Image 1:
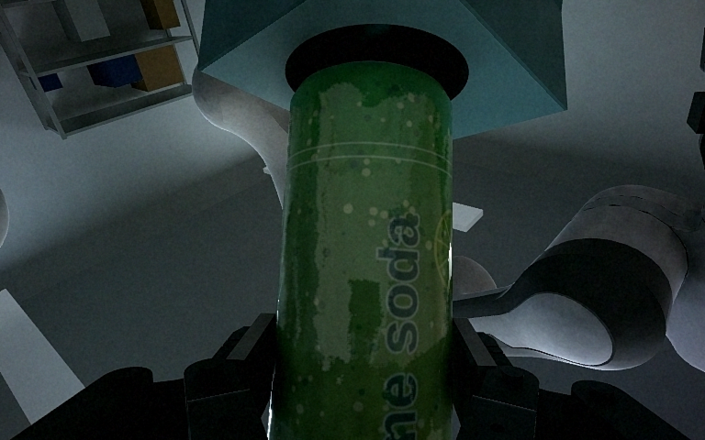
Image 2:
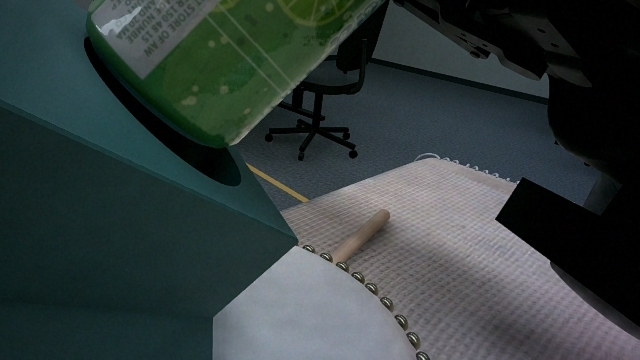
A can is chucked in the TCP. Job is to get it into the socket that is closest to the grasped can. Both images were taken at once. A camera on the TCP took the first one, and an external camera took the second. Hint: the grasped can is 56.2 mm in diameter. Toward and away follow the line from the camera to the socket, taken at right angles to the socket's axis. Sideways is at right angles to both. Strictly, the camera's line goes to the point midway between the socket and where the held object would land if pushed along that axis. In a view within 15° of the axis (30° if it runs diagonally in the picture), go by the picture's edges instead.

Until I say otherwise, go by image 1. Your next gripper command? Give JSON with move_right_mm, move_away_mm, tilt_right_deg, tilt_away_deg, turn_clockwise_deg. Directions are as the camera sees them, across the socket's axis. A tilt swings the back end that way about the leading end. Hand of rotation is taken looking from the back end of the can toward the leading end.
{"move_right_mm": 1.4, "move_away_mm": -7.5, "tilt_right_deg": 0, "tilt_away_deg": -1, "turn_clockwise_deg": 0}
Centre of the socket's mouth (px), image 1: [375, 81]
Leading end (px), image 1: [371, 94]
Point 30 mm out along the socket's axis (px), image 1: [373, 165]
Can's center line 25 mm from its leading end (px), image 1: [368, 162]
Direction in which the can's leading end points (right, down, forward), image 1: [0.04, -0.98, 0.18]
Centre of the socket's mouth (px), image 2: [172, 113]
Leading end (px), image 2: [157, 92]
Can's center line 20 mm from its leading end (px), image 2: [202, 46]
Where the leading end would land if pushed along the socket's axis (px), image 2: [154, 94]
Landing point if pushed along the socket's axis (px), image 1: [371, 91]

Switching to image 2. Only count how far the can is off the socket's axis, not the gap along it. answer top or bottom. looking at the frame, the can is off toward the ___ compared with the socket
top
